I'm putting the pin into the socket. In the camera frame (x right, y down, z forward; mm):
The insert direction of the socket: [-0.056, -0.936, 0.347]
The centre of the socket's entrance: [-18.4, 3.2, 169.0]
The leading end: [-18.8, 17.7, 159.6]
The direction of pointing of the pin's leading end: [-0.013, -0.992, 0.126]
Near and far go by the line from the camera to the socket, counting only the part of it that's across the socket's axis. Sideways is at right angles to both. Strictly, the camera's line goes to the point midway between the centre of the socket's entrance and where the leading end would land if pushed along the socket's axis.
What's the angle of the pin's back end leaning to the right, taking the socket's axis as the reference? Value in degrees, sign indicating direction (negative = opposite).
-1

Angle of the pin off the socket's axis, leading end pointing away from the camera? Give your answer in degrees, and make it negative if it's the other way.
-13

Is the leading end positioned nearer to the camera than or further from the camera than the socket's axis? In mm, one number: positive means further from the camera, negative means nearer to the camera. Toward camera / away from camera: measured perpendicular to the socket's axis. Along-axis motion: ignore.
-4

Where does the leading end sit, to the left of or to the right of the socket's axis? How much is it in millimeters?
2 mm left
